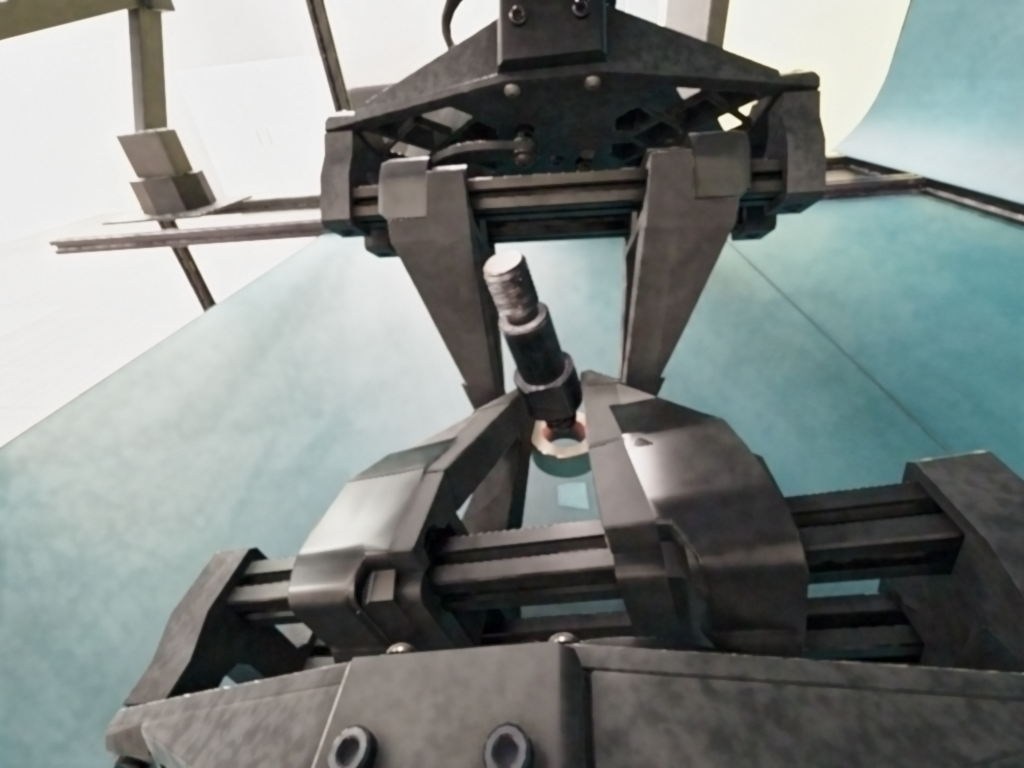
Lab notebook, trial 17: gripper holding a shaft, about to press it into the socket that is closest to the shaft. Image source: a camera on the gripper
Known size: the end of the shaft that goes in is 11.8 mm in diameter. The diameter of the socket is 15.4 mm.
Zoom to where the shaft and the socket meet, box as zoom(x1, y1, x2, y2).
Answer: zoom(470, 300, 680, 510)
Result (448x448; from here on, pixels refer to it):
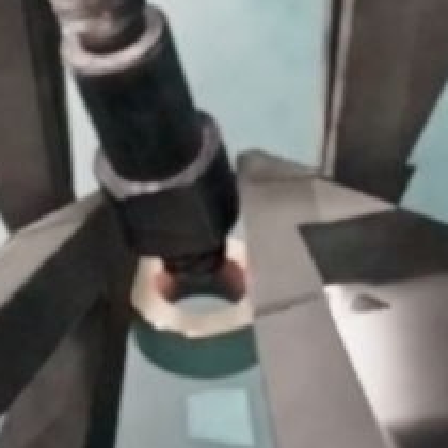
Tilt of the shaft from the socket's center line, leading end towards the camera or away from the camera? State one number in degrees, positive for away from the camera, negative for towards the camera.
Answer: 12
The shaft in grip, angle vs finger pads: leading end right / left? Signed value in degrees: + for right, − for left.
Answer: 0
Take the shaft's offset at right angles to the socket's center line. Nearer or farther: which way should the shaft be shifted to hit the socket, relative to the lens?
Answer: Nearer
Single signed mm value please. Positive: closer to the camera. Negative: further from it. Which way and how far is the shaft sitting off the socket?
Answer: -3
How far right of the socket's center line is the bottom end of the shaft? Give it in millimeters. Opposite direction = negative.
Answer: -1
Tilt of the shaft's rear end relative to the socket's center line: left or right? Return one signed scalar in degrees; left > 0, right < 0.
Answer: 12
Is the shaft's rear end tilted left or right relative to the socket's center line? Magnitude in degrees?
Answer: Left, 12°
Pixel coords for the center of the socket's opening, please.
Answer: (202, 281)
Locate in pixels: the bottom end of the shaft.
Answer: (195, 257)
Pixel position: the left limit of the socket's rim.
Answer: (155, 282)
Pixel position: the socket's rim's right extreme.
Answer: (249, 280)
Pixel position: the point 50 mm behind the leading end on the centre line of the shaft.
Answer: (108, 25)
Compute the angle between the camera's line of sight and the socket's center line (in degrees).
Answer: 49°
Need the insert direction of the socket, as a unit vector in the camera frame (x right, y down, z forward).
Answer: [0.09, 0.82, 0.56]
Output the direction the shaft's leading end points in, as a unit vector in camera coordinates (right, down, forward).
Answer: [0.30, 0.67, 0.68]
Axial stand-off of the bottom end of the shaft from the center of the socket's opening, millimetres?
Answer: 2 mm
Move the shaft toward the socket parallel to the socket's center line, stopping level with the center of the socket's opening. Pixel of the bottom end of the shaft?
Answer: (195, 268)
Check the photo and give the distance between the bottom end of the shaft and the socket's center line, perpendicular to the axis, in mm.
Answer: 4 mm
